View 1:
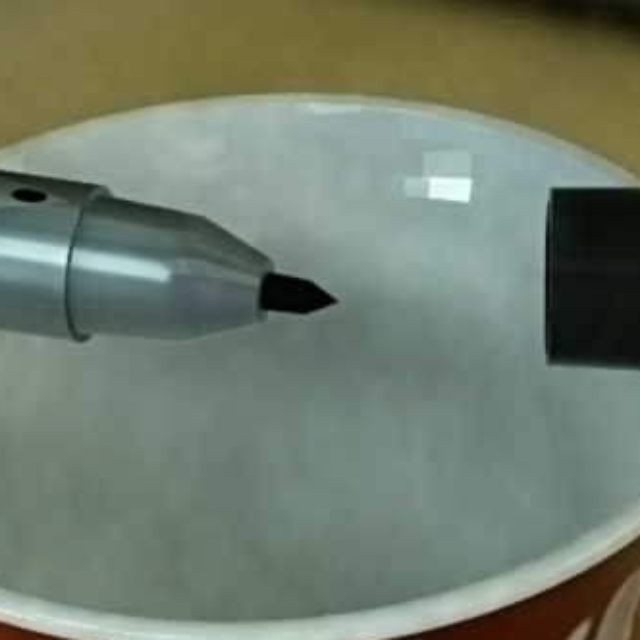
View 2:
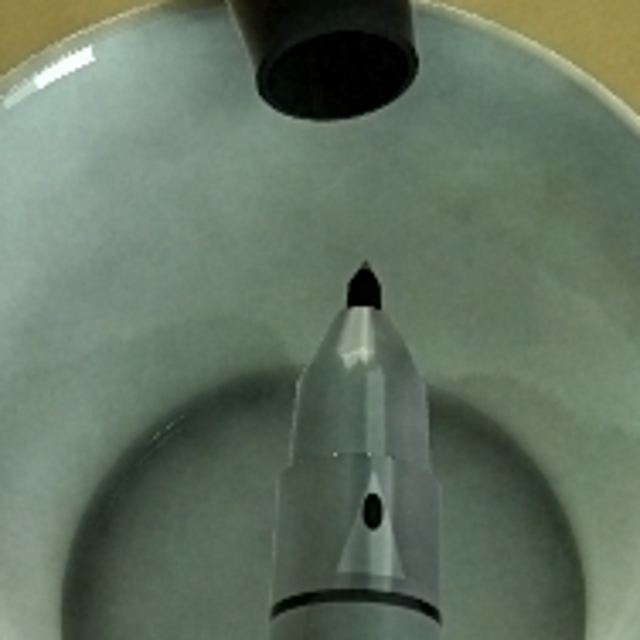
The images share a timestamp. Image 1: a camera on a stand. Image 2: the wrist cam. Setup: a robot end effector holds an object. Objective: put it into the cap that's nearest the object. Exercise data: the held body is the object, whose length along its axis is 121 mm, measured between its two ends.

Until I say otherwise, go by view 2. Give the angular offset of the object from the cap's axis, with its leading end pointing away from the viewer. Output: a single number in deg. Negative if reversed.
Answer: 4
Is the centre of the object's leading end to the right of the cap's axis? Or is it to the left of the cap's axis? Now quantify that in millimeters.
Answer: 0.3 mm left
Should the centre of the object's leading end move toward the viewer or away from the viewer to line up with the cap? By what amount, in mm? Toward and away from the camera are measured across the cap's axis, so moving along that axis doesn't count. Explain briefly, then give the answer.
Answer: View 2: leading end at (365, 258), cap at (338, 75)
View 1: leading end at (339, 302), cap at (548, 278)
Let g be the gap along the axis, d the offset away from view 2's camera, and s the offset to the right in view 2
s ≈ -0.3 mm
In view 2 it looks 16.9 mm out along the axis: 0.83 g + 0.56 d = 16.9
In view 1 it looks 2.2 mm across the axis (down is positive): 0.89 d + 0.46 s = 2.2
Solving: g = 18.6 mm, d = 2.6 mm
=> 2.6 mm toward
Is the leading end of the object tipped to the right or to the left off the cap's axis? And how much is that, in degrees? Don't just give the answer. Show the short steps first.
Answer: Leading end at (365, 258)
30 mm back along its center line: (357, 548)
If it were straight, that would be at (414, 552)
The difference has a component of 54.7 px to the left
At about 11.03 px/mm, that's 54.7 / 11.03 = 5.0 mm
Its back end leans asin(5.0 / 30) = 10° that way, so its leading end points to the right
=> 10 degrees right
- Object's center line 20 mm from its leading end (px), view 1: (132, 270)
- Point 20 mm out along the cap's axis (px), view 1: (323, 277)
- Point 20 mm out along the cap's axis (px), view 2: (368, 257)
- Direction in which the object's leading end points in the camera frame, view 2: [-0.01, -0.94, 0.33]
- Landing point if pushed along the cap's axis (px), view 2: (337, 91)
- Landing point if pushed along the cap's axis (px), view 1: (547, 302)
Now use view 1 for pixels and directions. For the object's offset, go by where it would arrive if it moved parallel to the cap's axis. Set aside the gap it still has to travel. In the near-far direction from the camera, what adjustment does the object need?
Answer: Move it nearer the camera.
